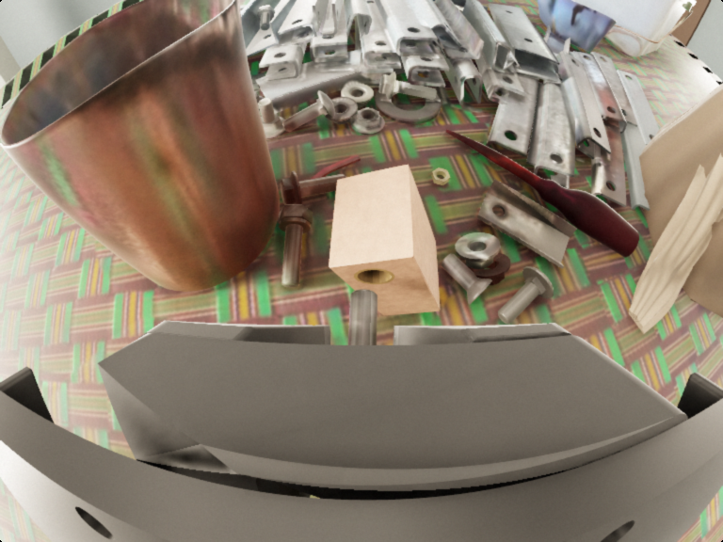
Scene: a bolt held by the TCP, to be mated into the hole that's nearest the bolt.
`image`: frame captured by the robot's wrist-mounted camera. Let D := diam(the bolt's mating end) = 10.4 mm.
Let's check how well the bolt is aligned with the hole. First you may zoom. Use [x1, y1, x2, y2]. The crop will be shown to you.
[280, 250, 420, 390]
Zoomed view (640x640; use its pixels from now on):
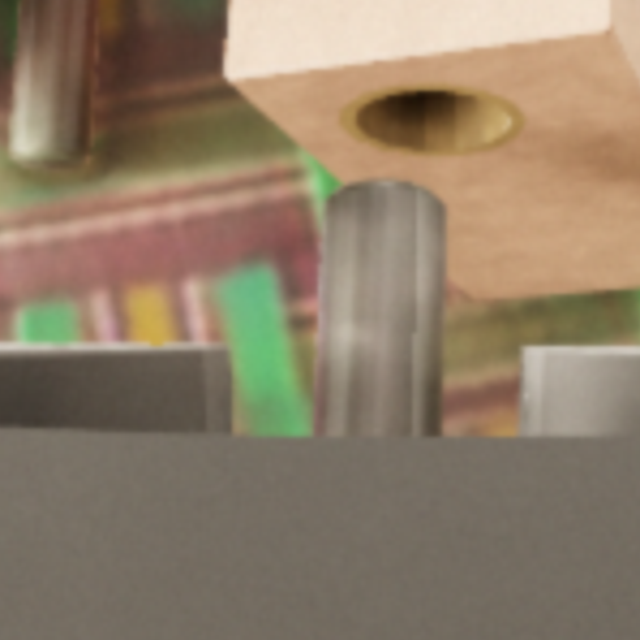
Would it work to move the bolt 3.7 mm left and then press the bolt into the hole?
No. That move goes the wrong way. Swing the bolt's tail end 2° toward the camera, pivoting on its leading end. Shift the bolt 3.7 mm right. Then guide it straight in.
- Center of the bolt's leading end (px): x=385, y=193
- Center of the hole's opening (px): x=432, y=122
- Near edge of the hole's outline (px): x=434, y=90
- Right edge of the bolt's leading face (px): x=448, y=195
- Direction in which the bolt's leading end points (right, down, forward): [0.03, -0.93, 0.37]
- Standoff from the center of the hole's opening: 6.6 mm
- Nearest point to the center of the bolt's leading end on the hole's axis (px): x=430, y=196
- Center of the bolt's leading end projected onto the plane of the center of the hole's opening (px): x=388, y=119
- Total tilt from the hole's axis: 2°
